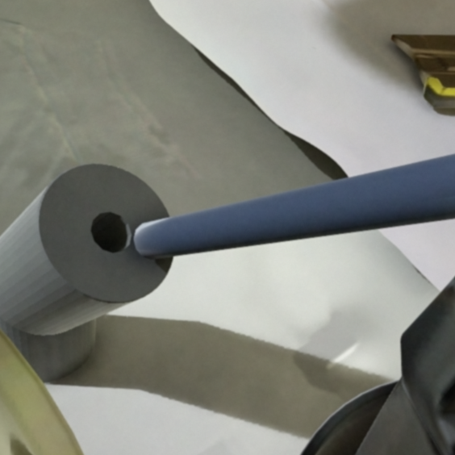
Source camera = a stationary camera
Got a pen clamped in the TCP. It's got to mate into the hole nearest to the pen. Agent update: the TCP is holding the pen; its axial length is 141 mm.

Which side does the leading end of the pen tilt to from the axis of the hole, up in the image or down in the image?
Up

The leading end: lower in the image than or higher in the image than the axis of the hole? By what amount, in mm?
Lower, 1 mm

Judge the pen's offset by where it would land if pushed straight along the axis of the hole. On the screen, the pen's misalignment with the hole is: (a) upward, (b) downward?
(b) downward

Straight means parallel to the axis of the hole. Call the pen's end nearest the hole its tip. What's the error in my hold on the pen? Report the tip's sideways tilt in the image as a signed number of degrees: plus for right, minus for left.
-5.2°

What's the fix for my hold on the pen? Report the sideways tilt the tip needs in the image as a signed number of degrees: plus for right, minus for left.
5.2°
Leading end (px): (148, 241)
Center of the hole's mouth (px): (111, 232)
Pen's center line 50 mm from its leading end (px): (291, 215)
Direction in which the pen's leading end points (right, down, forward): [-0.67, -0.02, 0.74]
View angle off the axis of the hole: 27.7°
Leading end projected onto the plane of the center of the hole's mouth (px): (145, 243)
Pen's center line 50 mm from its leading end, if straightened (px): (273, 167)
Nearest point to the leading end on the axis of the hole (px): (114, 230)
